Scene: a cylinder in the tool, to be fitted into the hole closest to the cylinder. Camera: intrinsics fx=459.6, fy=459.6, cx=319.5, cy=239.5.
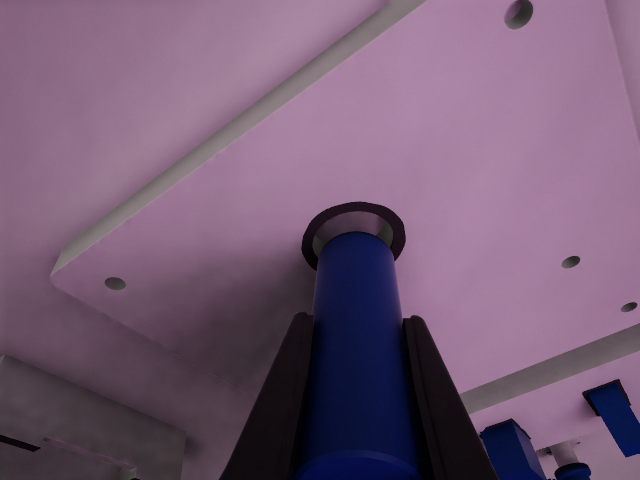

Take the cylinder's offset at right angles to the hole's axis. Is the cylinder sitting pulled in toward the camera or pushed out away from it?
Pushed out away from the camera, 1.9 mm.

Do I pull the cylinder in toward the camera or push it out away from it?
Pull it in toward the camera, 1.9 mm.

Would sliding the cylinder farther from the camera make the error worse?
Yes

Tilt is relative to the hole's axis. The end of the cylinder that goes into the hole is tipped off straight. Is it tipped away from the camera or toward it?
away

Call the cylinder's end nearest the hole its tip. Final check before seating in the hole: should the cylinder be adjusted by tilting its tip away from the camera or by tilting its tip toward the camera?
It should be adjusted by tilting its tip 14° toward the camera.

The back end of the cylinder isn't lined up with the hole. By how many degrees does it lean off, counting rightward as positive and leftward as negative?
-6°

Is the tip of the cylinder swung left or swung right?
It's swung right.

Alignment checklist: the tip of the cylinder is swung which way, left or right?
right
